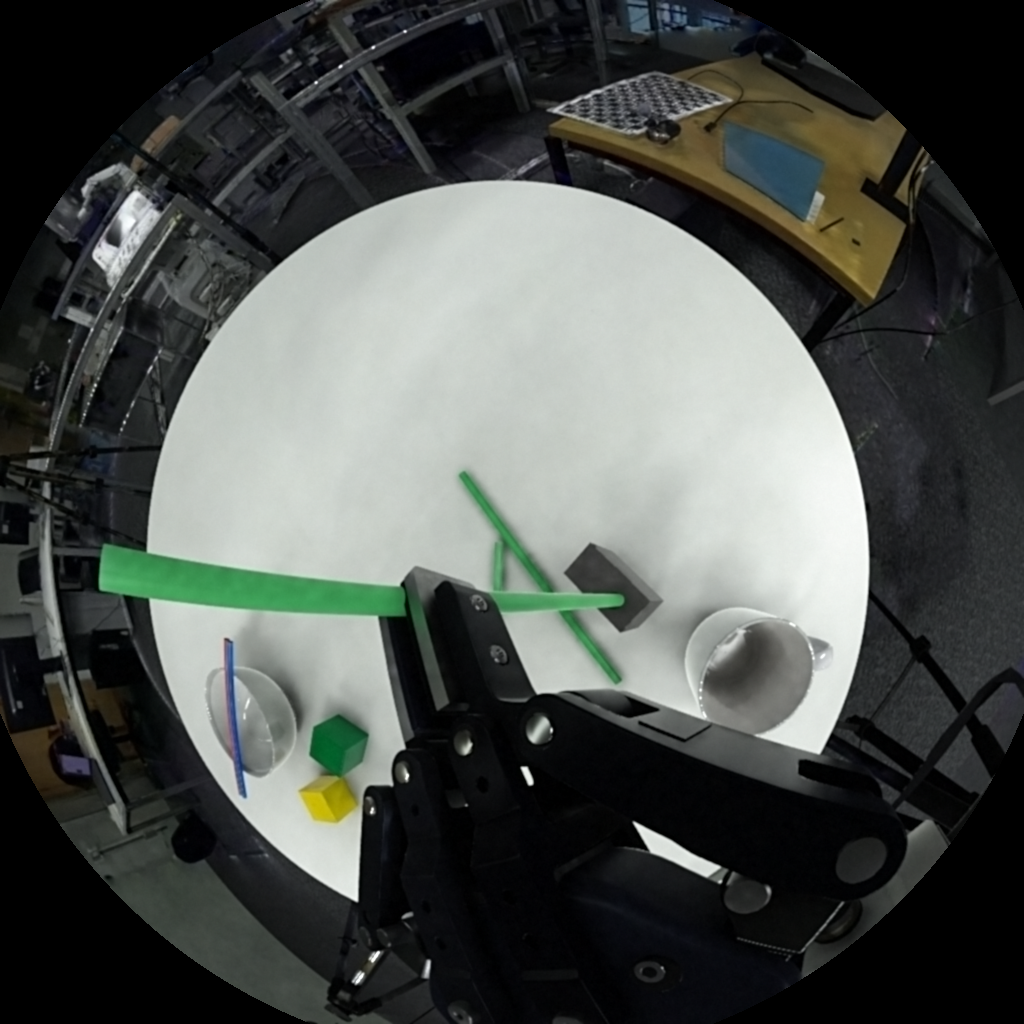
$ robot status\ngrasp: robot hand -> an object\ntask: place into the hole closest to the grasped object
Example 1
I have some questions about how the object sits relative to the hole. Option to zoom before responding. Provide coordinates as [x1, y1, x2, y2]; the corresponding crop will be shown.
[580, 550, 680, 650]
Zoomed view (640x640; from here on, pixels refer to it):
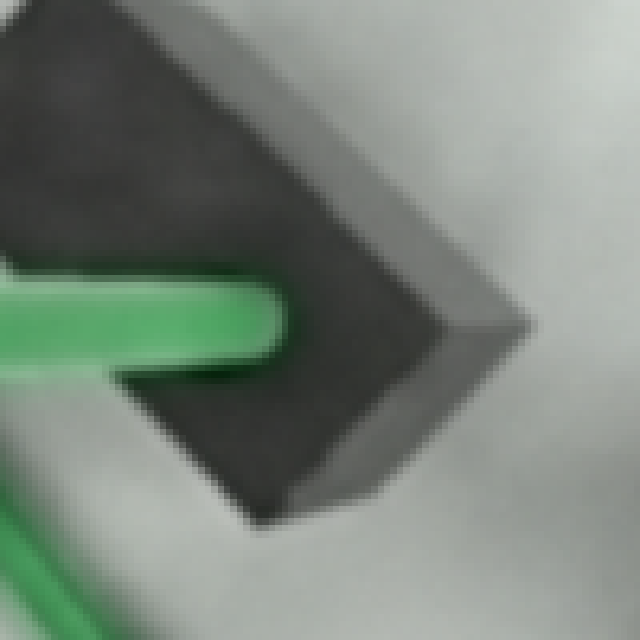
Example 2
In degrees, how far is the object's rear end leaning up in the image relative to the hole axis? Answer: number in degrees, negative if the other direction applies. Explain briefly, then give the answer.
Leading end at (246,321)
50 mm back along its center line: (67,329)
If it were straight, that would be at (80,320)
The difference has a component of 9.1 px down in the image
At about 11.87 px/mm, that's 9.1 / 11.87 = 0.8 mm
Its rear end leans asin(0.8 / 50) = 1° that way, so its leading end points up in the image
Answer: -1
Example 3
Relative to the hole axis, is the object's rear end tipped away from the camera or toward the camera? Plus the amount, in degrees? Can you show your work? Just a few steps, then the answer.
Leading end at (246,321)
50 mm back along its center line: (67,329)
If it were straight, that would be at (80,320)
The difference has a component of 12.5 px away from the camera
At about 11.16 px/mm, that's 12.5 / 11.16 = 1.1 mm
Its rear end leans asin(1.1 / 50) = 1° that way, so its leading end points toward the camera
Answer: away, 1°
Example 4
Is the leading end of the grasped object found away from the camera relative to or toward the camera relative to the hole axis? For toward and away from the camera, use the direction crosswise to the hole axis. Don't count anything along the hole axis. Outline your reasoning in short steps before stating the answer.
Leading end at (246,321), hole at (219,325)
Gap along the axis ≈ 3.9 mm
Pushed straight in, it lands at (256,321)
Its miss has a component of 37.3 px toward the camera
Scale that way ≈ 9.12 px/mm
Offset = 37.3 / 9.12 = 4.1 mm
Answer: toward
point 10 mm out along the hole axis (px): (190,325)
